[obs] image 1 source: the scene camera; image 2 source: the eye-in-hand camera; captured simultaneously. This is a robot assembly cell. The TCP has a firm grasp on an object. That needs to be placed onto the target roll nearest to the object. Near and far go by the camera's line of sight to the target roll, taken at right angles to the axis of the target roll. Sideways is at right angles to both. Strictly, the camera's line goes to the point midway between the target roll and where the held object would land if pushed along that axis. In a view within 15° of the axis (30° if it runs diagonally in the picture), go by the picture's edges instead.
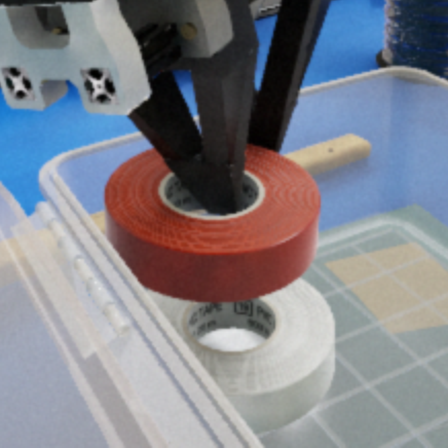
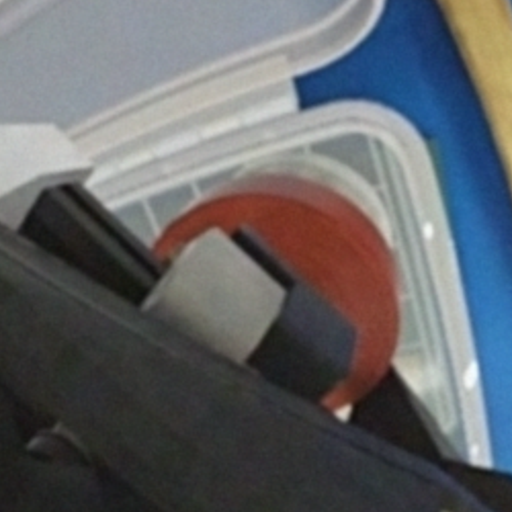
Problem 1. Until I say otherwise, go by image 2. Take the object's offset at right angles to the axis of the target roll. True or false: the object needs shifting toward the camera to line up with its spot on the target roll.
False
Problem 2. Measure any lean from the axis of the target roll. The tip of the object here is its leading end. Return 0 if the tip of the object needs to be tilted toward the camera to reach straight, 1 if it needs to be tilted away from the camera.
1
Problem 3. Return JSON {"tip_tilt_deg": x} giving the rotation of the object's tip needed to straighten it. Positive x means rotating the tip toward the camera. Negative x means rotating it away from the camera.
{"tip_tilt_deg": -3}
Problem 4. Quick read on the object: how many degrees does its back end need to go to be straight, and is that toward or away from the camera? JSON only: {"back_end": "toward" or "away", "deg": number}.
{"back_end": "toward", "deg": 3}
